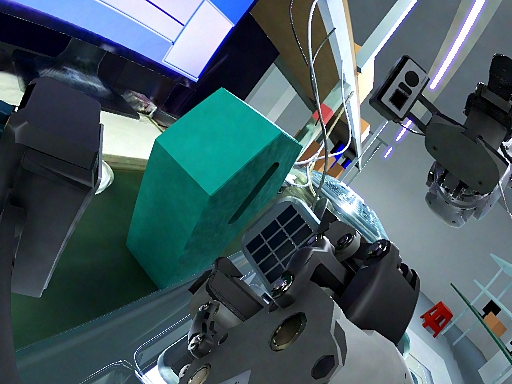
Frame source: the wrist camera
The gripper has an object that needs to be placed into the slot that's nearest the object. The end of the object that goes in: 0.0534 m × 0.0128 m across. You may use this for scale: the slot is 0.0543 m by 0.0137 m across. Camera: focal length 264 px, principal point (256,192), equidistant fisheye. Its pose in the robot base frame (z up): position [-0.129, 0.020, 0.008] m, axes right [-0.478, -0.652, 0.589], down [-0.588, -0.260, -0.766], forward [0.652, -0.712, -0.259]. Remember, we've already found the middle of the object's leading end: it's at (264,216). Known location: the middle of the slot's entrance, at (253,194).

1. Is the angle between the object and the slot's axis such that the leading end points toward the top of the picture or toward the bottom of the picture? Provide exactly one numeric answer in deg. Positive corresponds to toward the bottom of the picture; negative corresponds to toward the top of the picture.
-10
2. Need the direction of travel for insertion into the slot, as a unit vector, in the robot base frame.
[0.91, 0.42, 0.00]
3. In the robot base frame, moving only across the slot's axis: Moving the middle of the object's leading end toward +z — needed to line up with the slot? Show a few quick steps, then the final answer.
Move toward the bottom of the picture ≈ -5.7 mm, along [-0.13, 0.27, -0.95]
Move further from the camera ≈ -4.4 mm, along [0.40, -0.86, -0.30]
z: -5.7 × -0.95 + -4.4 × -0.3 = 6.7 mm
Answer: yes
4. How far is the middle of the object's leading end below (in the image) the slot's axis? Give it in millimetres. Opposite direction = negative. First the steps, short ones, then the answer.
Leading end at (264,216), slot at (253,194)
Gap along the axis ≈ 14.7 mm
Pushed straight in, it lands at (249,201)
Its miss has a component of 8.3 px toward the bottom of the picture
Scale that way ≈ 1.47 px/mm
Offset = 8.3 / 1.47 = 5.6 mm
Answer: 5.6
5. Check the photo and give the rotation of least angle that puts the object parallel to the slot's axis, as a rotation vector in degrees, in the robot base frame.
[-3, 6, 14]
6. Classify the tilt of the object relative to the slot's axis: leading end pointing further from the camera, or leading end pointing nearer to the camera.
further
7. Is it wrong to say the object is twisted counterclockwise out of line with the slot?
Yes
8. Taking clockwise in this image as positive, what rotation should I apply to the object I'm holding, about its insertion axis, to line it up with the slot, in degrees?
-3°
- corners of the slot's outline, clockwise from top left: (274,161), (281,163), (235,222), (225,225)
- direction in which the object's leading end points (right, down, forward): [-0.52, -0.71, 0.48]
